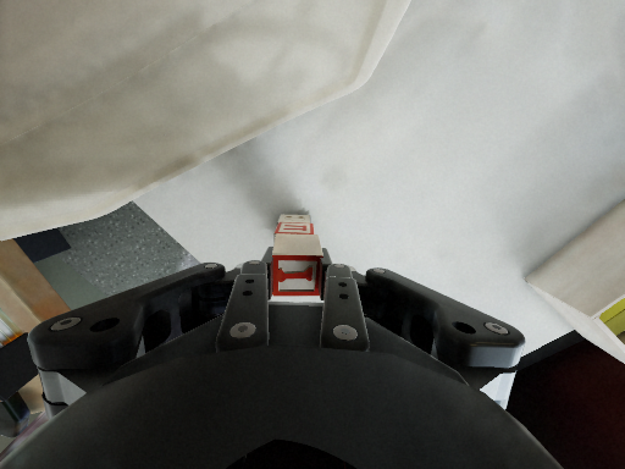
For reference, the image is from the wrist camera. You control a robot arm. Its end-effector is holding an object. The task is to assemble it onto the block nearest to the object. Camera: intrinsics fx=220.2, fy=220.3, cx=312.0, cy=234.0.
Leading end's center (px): (296, 252)
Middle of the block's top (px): (293, 252)
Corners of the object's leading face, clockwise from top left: (275, 233), (318, 234), (315, 269), (276, 269)
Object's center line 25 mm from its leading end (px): (297, 272)
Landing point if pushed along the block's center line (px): (296, 249)
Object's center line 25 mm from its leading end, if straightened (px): (294, 268)
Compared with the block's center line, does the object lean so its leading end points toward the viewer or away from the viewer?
Toward
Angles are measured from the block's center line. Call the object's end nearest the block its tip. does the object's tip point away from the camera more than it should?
no
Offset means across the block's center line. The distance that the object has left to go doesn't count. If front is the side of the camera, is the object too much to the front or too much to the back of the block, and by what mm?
Too much to the front, 2.8 mm.
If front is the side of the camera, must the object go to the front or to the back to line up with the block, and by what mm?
To the back, 2.8 mm.
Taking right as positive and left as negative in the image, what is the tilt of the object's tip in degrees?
-4°
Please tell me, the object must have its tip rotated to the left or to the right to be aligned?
To the right.
